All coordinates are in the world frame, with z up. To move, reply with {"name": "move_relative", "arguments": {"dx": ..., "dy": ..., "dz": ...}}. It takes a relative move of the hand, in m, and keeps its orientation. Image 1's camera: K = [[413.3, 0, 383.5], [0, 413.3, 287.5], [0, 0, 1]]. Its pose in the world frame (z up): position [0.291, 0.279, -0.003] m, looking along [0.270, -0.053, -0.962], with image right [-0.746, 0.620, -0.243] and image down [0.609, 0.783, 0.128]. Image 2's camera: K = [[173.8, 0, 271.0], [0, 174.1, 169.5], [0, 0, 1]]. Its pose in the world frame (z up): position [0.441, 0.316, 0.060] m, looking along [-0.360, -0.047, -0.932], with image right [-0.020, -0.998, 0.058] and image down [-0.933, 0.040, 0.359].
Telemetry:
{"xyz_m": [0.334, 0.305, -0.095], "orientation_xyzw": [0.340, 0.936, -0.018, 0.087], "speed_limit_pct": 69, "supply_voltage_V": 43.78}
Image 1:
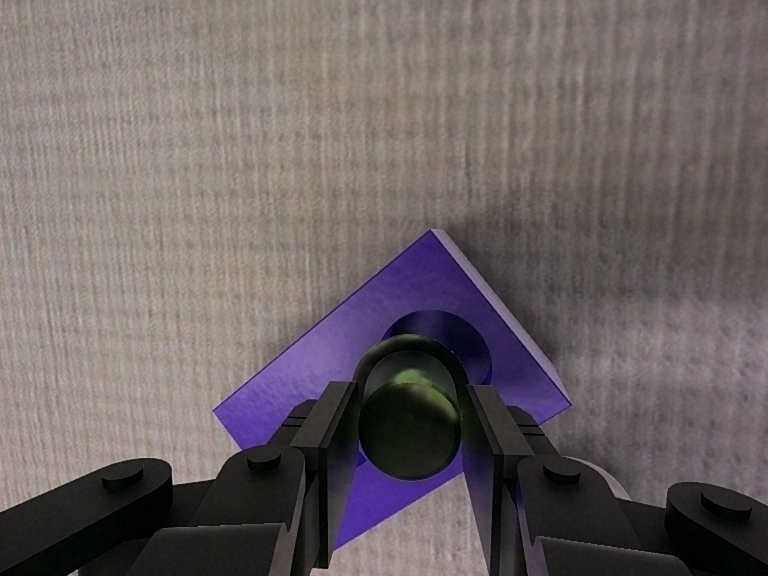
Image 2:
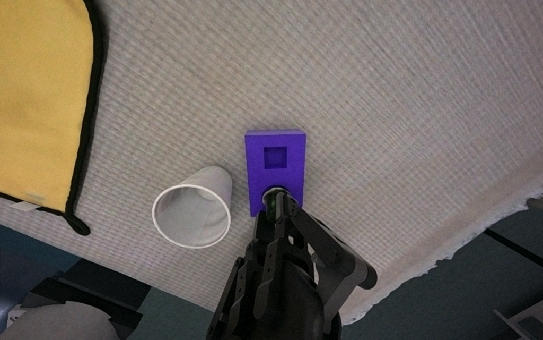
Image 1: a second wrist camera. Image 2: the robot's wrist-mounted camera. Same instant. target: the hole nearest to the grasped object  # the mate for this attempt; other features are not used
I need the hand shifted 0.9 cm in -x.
{"name": "move_relative", "arguments": {"dx": -0.009, "dy": 0.000, "dz": 0.000}}
